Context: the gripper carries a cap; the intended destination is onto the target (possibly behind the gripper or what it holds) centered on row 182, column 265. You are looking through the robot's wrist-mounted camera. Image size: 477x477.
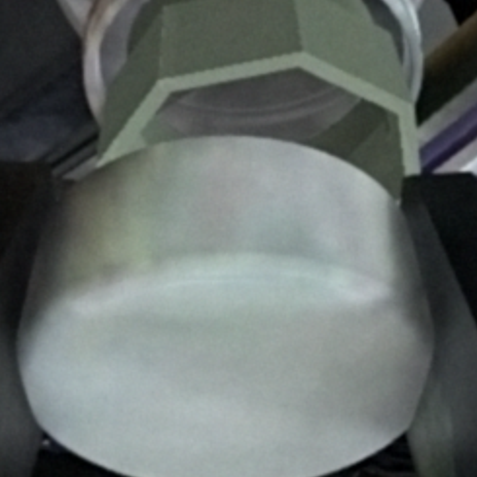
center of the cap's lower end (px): (225, 279)
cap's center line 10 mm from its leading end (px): (227, 369)
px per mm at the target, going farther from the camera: 7.7
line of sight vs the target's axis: 48°
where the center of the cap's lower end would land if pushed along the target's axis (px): (225, 244)

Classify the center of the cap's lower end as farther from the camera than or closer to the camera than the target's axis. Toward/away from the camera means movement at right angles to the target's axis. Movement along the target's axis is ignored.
farther

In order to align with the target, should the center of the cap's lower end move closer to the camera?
yes

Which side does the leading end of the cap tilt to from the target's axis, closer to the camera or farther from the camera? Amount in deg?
5° farther
